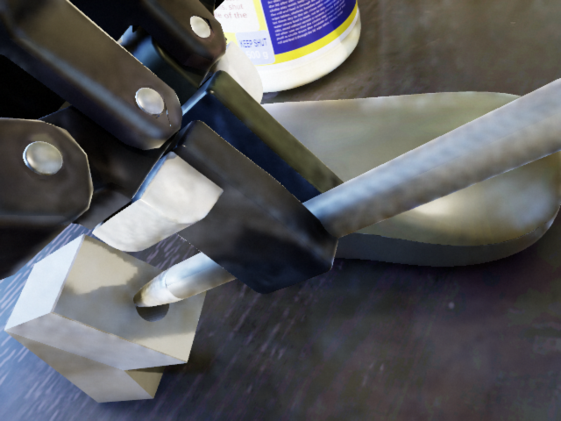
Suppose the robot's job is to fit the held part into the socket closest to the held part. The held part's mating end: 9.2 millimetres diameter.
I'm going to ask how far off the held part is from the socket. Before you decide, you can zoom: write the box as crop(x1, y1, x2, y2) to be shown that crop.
crop(100, 210, 230, 340)
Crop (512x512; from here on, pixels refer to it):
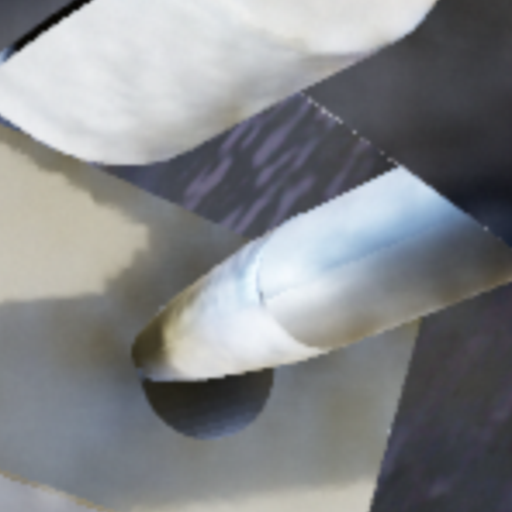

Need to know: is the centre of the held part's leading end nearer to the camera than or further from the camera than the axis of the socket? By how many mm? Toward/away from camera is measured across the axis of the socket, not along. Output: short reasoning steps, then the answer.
Leading end at (156, 353), socket at (208, 364)
Gap along the axis ≈ 0.5 mm
Pushed straight in, it lands at (152, 354)
Its miss has a component of 50.4 px nearer to the camera
Scale that way ≈ 12.36 px/mm
Offset = 50.4 / 12.36 = 4.1 mm
Answer: 4.1 mm nearer

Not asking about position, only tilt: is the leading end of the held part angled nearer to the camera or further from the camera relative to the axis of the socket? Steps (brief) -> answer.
Leading end at (156, 353)
30 mm back along its center line: (389, 251)
If it were straight, that would be at (376, 283)
The difference has a component of 22.4 px further from the camera
At about 13.28 px/mm, that's 22.4 / 13.28 = 1.7 mm
Its tail end leans asin(1.7 / 30) = 3° that way, so its leading end points nearer to the camera
Answer: nearer

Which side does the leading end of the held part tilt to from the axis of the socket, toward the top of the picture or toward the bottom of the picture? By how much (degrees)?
3° down

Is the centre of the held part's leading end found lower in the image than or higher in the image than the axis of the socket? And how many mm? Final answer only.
2.0 mm higher

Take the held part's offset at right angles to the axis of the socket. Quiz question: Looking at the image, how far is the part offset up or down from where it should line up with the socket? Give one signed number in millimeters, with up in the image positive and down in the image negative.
+2.0 mm
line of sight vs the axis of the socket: 29°
